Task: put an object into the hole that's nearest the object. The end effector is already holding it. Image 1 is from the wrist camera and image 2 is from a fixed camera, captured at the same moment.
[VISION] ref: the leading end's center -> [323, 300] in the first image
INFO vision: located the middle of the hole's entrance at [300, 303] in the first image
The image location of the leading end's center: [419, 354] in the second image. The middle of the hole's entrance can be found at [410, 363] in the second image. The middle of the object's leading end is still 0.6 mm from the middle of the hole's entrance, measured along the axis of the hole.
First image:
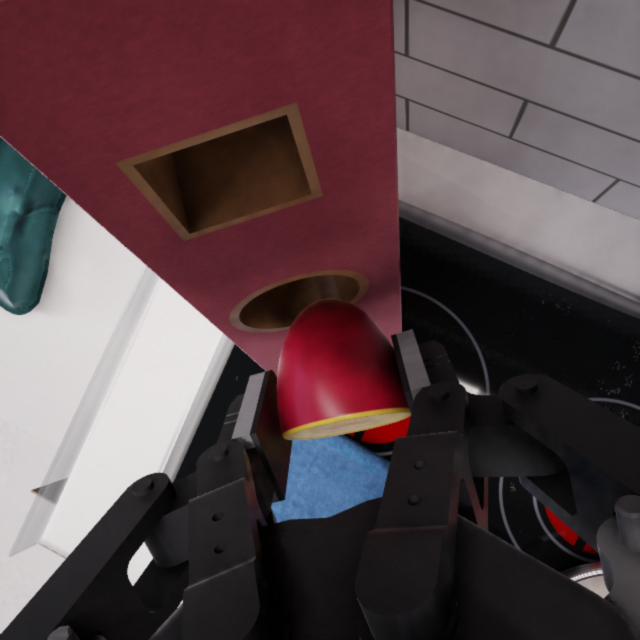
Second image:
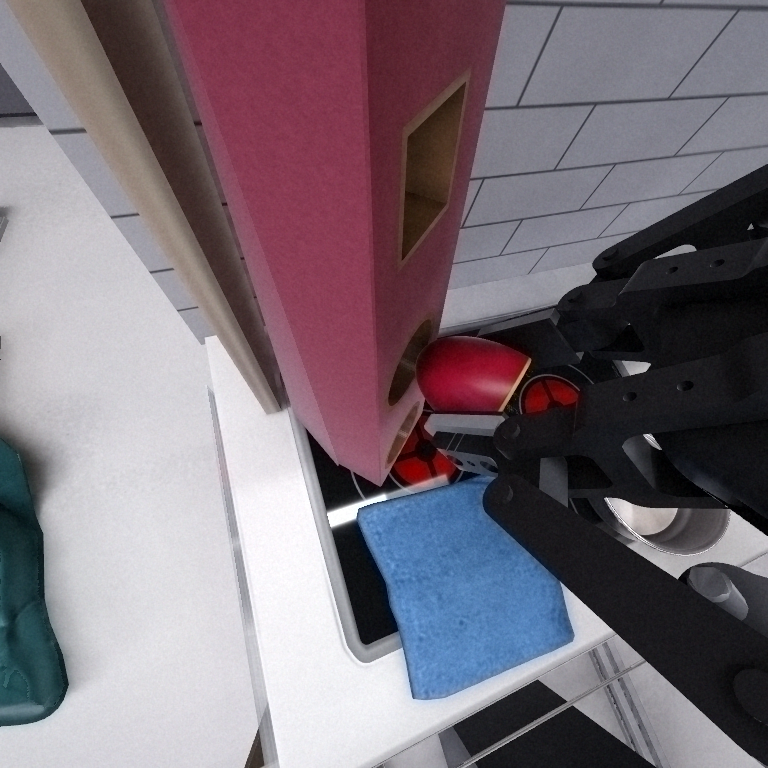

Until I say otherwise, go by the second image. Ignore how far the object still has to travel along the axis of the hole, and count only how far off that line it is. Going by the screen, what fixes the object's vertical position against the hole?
Bring it lower

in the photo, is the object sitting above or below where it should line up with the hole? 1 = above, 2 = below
1

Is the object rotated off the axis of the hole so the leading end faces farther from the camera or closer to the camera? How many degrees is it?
2 deg farther

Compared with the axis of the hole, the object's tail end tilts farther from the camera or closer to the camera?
closer

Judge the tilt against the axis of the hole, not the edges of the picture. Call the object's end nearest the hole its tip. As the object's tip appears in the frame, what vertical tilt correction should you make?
Tip tilted down

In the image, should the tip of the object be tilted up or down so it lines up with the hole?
down

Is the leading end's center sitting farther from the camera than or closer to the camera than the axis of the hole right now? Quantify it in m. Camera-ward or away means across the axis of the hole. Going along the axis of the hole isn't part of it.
0.0058 m farther
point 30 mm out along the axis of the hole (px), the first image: [326, 395]
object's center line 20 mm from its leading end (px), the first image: [335, 362]
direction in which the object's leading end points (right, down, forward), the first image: [-0.18, -0.94, 0.29]
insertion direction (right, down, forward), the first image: [-0.27, -0.91, 0.31]
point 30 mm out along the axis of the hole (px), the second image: [479, 394]
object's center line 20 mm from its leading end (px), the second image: [461, 377]
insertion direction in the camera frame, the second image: [-0.87, -0.42, 0.25]
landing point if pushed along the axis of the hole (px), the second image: [418, 354]
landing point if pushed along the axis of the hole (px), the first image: [323, 299]
